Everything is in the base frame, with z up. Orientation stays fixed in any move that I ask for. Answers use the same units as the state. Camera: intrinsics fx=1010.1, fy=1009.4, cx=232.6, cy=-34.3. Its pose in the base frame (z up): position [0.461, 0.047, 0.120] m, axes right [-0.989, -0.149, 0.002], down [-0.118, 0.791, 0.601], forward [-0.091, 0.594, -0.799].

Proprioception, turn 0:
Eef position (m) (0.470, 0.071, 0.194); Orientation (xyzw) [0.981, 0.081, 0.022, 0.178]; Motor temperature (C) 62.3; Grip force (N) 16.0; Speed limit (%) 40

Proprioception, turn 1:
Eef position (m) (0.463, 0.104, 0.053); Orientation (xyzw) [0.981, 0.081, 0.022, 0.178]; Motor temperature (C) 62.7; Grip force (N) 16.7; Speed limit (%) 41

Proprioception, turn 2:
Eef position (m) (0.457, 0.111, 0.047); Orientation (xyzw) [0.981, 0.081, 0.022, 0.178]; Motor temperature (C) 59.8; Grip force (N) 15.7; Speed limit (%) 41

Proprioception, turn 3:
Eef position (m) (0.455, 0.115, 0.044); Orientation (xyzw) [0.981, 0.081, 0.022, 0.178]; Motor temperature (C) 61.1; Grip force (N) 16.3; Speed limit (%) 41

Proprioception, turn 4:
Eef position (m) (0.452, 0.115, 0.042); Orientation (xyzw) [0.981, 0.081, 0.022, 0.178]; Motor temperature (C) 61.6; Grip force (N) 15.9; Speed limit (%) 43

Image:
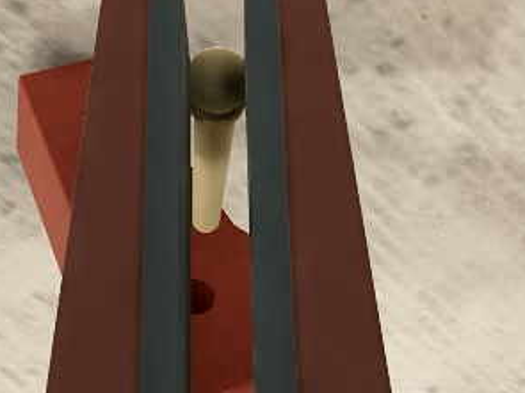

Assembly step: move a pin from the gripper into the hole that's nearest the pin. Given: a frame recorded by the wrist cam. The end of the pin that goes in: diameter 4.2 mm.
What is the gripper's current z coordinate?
0.042 m
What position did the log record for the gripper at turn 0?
(0.470, 0.071, 0.194)
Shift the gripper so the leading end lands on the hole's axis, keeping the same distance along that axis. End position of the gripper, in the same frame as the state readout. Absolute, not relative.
(0.452, 0.115, 0.048)
